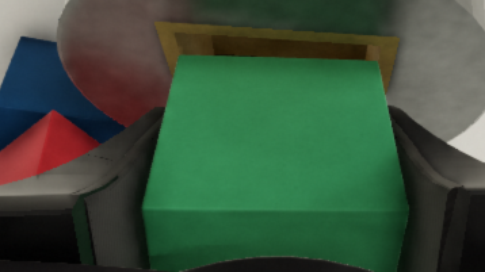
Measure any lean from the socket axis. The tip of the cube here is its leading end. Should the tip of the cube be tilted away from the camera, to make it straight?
No
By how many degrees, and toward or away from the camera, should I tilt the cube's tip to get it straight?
23 degrees, toward the camera.
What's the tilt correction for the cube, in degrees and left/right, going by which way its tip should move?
3° right
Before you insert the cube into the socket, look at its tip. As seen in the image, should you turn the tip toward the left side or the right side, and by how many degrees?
The right side, 3 degrees
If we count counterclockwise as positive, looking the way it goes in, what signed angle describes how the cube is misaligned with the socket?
-2°
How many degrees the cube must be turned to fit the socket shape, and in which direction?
2° counterclockwise
